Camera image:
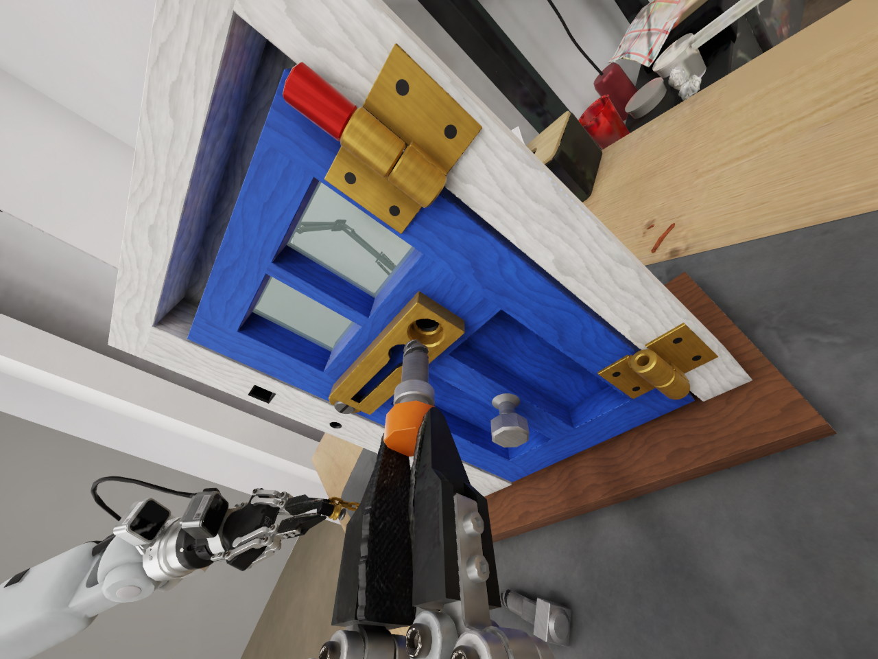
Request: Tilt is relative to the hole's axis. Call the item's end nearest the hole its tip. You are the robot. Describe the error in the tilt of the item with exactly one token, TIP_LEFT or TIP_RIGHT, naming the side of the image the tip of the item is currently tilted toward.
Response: TIP_LEFT
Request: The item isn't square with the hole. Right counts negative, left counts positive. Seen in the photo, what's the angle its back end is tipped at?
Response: -4°
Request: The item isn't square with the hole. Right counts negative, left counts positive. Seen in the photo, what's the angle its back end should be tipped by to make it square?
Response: 4°
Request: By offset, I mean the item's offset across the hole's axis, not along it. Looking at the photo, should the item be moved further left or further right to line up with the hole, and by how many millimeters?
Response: Further right, 4.4 mm
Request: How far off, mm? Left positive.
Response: 4.4 mm
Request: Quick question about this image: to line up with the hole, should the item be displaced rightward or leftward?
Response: It should be displaced rightward.
